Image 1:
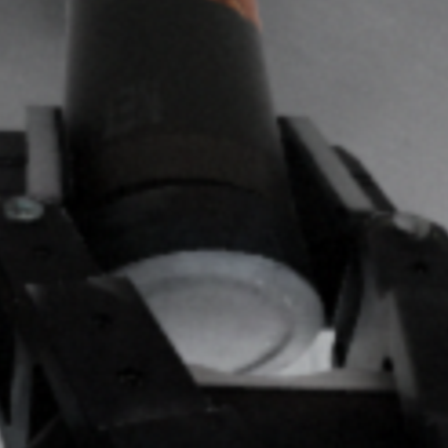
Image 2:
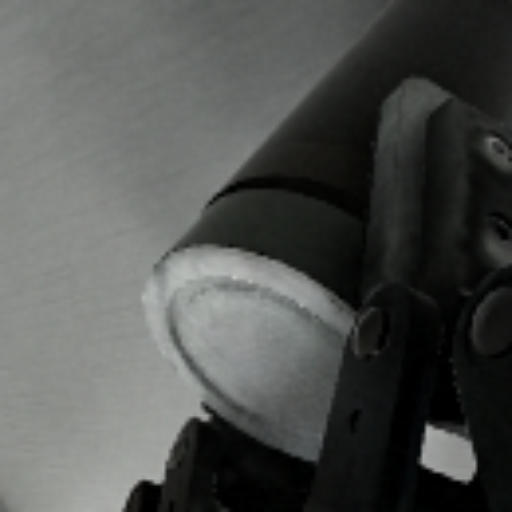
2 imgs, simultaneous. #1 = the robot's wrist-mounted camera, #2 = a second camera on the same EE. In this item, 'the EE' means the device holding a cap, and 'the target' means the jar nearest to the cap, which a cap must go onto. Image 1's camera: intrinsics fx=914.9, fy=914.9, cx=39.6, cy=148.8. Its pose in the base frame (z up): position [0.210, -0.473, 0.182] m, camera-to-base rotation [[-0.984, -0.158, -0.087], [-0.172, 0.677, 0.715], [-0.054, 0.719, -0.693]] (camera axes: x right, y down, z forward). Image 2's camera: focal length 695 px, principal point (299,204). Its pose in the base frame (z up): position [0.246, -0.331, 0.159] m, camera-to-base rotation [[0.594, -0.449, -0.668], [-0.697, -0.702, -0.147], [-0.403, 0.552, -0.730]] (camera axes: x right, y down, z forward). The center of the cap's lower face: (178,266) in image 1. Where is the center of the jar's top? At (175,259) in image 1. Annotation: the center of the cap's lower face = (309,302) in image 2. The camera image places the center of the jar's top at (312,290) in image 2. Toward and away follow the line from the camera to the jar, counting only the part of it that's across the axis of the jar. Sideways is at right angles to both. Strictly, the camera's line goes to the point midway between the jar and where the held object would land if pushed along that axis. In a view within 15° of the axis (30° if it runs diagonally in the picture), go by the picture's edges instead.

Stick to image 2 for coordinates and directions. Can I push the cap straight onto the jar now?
Not yet. Tilt the cap's tail end 4 degrees nearer to the camera, pivoting on its leading end. Then slide it straight on.

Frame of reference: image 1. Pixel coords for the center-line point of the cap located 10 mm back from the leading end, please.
(186,318)

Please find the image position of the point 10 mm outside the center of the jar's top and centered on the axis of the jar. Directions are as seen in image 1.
(178,310)

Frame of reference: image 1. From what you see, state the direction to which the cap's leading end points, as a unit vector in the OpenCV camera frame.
[-0.02, -0.73, 0.68]

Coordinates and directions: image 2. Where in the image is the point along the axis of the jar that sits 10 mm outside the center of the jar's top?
(284,337)

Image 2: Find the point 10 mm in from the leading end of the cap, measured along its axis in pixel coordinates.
(277,351)

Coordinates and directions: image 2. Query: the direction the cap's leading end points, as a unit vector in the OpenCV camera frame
[0.45, -0.59, 0.68]

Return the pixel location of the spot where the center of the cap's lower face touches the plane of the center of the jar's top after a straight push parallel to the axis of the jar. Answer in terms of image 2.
(314,294)

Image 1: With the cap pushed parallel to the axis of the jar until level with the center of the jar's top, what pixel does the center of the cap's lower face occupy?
(178,257)

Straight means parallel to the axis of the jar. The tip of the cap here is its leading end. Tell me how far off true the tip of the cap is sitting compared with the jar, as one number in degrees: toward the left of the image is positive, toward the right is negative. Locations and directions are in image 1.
4°
